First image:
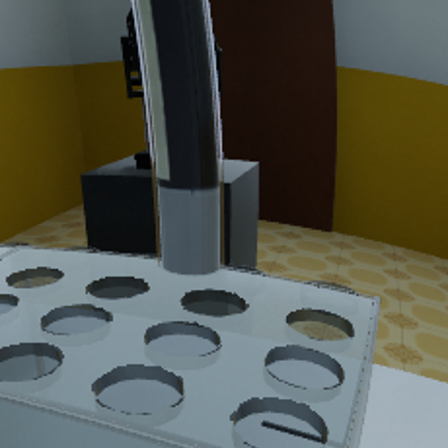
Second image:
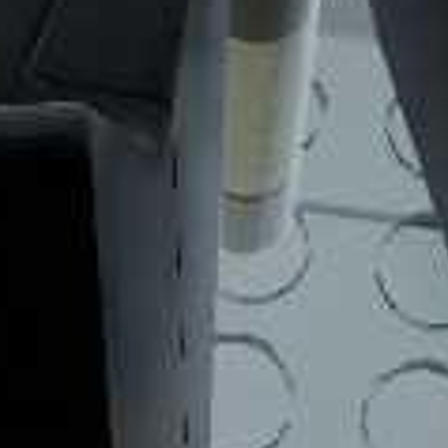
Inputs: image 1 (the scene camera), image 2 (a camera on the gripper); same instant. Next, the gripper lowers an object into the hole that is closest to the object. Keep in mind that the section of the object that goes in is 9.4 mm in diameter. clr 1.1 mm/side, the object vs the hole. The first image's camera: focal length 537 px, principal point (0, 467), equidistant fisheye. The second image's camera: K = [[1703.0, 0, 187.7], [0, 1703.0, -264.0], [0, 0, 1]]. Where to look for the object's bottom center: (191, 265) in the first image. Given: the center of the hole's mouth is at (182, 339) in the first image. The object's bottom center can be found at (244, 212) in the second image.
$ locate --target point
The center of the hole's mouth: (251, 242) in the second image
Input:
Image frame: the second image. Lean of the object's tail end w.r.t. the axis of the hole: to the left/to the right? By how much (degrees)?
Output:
0.9° right
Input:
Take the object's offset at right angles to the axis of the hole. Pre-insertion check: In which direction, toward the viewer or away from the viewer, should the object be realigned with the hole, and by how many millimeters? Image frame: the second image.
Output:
Away from the viewer, 1.6 mm
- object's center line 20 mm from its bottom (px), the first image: (184, 125)
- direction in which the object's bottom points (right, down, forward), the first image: [0.17, 0.76, 0.63]
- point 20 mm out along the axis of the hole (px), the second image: (254, 157)
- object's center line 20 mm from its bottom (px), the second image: (250, 118)
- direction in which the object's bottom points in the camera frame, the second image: [0.00, 0.63, 0.78]
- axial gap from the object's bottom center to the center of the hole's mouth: 11.2 mm
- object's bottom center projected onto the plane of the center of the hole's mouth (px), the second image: (243, 257)
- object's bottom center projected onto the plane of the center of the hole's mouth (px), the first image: (190, 335)
